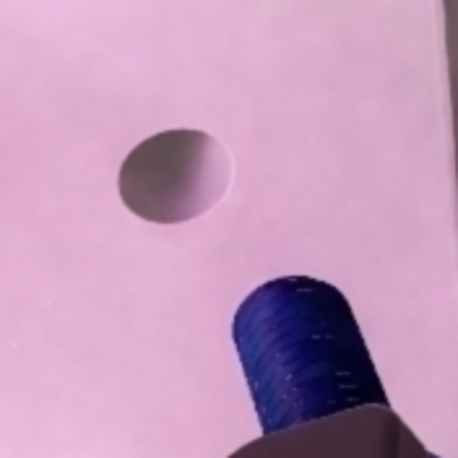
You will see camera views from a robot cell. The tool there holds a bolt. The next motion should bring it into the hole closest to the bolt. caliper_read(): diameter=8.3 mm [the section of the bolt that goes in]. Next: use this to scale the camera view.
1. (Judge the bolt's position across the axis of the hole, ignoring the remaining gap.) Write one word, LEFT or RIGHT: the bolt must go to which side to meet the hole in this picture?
LEFT
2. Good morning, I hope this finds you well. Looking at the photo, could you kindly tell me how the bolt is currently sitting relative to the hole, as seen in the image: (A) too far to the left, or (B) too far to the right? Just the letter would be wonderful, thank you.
B
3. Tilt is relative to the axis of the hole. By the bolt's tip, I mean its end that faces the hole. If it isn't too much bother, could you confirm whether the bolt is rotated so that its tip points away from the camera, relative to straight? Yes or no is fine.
Yes
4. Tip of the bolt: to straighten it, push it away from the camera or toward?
Toward
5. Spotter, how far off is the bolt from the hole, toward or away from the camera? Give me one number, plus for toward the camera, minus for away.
+2.4 mm
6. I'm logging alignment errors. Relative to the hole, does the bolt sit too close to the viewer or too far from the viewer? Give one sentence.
It sits too close to the viewer.
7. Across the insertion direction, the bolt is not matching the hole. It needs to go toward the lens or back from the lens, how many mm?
Back from the lens, 2.4 mm.
